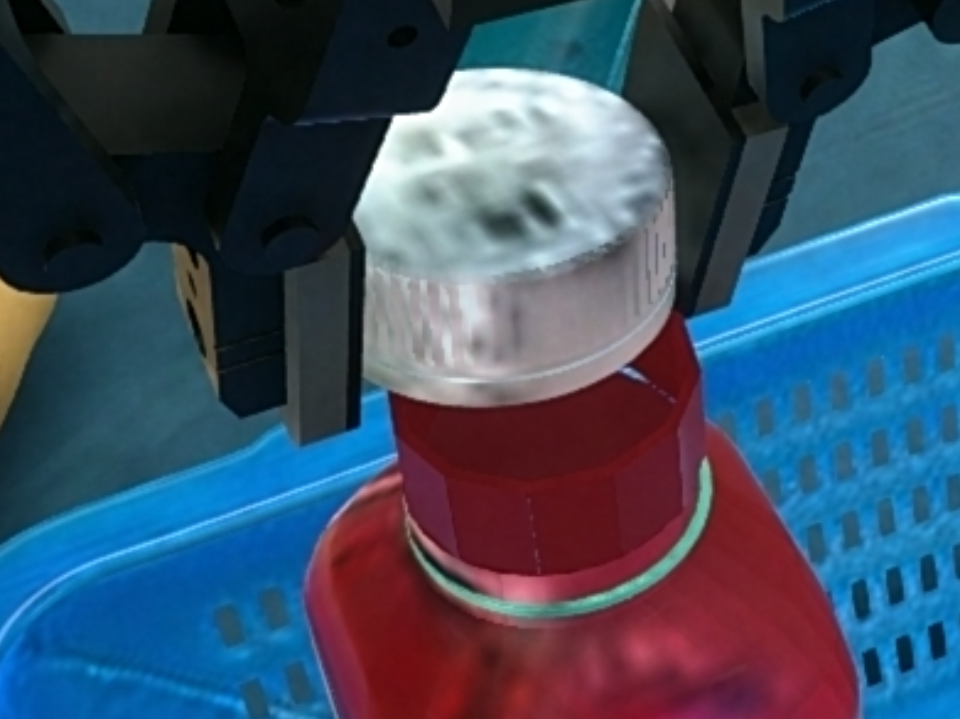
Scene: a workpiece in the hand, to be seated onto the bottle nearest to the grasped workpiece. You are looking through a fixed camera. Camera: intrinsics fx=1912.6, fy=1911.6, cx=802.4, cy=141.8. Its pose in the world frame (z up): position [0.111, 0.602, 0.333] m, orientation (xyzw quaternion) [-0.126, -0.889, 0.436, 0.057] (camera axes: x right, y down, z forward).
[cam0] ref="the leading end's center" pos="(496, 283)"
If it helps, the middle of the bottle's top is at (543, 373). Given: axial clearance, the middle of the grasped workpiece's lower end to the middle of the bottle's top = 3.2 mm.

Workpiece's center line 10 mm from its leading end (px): (492, 212)
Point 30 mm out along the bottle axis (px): (515, 156)
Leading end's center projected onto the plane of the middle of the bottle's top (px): (499, 304)

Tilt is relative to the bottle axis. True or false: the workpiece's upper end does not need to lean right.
true

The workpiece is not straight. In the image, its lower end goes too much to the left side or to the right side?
left

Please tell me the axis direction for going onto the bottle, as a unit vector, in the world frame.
[0.00, 0.00, -1.00]

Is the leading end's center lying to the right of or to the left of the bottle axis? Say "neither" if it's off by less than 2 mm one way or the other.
Left

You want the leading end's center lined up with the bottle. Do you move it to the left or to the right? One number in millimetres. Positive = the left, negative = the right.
-4

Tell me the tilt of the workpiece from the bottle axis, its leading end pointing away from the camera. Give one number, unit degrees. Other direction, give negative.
-1.9

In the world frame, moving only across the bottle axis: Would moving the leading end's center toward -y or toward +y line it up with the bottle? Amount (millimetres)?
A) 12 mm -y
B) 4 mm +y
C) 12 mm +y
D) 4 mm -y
C

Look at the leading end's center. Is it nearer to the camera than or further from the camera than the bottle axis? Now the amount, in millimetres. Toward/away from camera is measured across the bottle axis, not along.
12 mm further

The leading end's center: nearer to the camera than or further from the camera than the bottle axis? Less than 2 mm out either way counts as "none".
Further
